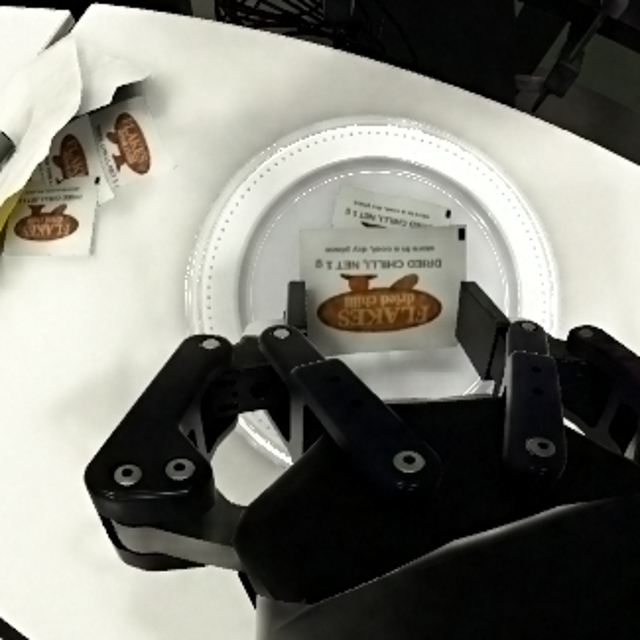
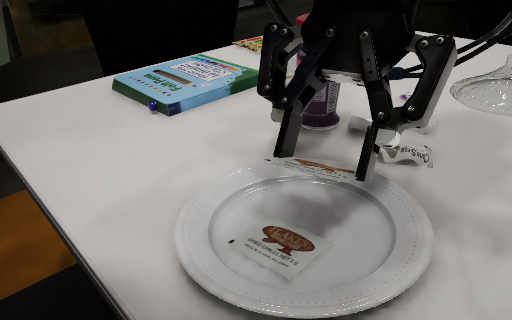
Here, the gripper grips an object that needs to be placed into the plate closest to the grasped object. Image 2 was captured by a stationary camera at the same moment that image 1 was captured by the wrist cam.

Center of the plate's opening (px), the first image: (388,289)
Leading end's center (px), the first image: (384,291)
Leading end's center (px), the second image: (317,169)
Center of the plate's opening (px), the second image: (300,217)
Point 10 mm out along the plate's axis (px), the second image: (300,206)
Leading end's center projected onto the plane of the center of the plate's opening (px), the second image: (316,215)
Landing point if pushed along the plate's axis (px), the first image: (367,306)
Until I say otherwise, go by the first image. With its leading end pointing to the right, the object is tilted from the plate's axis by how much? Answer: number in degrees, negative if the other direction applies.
0
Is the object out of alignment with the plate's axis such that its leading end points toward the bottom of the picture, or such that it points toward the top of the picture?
Up
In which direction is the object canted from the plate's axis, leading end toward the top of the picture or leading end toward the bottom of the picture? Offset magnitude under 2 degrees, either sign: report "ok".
Up
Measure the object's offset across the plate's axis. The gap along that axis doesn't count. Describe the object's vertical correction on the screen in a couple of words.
Move it up
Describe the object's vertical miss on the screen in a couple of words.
Too far down
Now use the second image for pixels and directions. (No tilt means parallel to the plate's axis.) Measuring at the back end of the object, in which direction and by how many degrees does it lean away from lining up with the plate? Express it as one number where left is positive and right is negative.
-8°
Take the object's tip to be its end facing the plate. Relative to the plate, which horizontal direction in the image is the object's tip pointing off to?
Left
